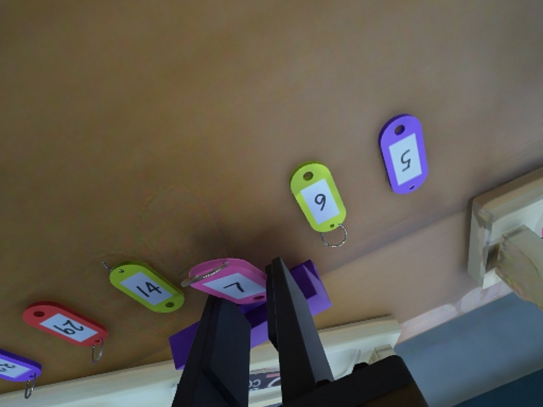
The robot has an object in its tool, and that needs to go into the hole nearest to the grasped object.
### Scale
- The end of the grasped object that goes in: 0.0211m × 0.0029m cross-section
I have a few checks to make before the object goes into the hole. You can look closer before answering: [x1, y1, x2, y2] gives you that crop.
[150, 210, 320, 380]
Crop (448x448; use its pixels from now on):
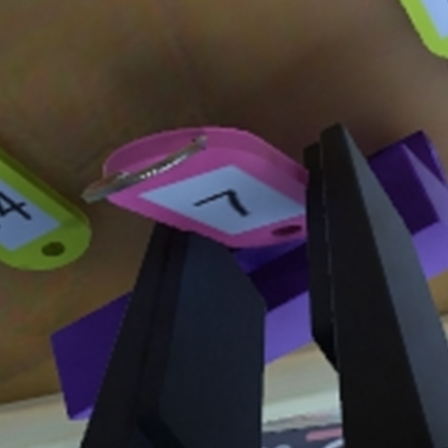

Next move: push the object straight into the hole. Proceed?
Not yet. Swing the object's rear end 3° towards the camera, pivoting on its leading end. Roll it 12° counterclockwise, as seen from its rear end. Move the object 2 mm down in the image and 5 mm away from the camera. Then slide it straight in.

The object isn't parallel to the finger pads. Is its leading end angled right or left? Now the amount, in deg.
0°

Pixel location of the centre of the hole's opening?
(284, 239)

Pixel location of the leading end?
(300, 229)

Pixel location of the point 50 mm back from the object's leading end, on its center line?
(141, 148)

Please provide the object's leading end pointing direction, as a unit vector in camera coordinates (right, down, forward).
[0.36, 0.44, 0.82]

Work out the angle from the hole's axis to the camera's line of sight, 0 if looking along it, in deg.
22°

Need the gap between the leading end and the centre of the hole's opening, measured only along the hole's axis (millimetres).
6 mm

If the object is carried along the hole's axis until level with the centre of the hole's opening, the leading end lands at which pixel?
(312, 234)

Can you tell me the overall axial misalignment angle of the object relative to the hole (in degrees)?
4°
